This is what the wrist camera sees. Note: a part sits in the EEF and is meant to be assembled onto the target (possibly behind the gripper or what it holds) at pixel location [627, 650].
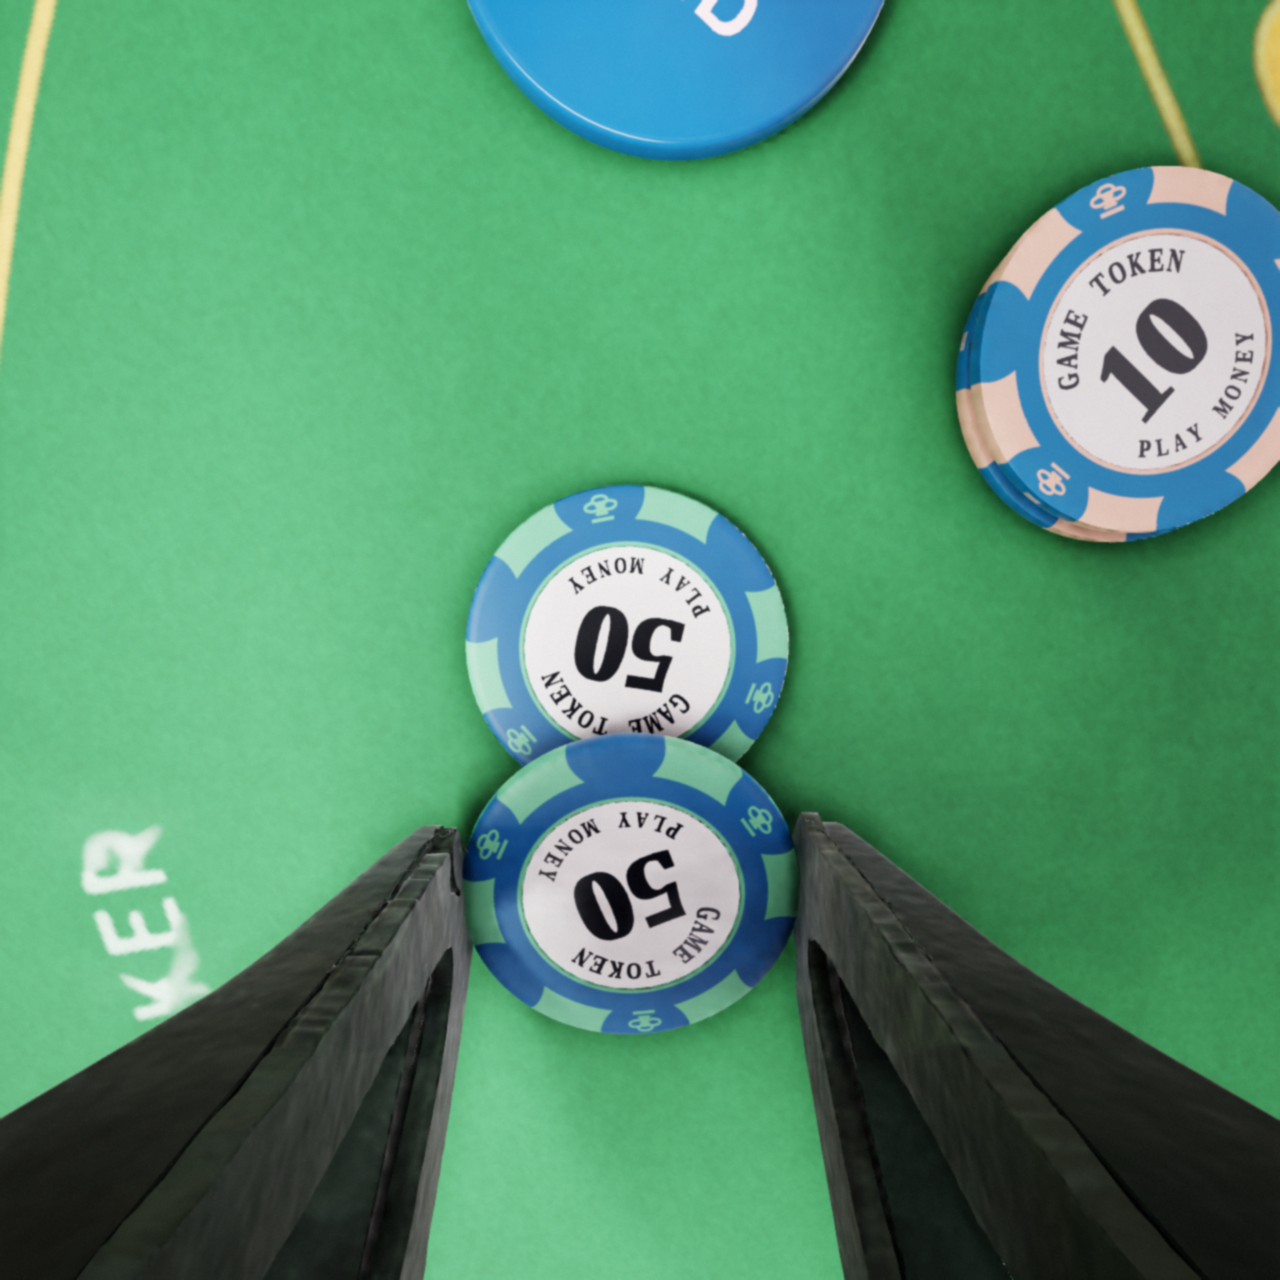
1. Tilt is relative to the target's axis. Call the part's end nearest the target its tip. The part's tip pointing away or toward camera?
toward
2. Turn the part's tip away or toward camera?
away
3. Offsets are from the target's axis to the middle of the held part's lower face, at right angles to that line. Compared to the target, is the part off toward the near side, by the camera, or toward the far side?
Toward the far side, 27.2 mm.
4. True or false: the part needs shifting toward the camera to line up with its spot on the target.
True
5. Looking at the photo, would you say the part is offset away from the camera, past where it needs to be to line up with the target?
Yes
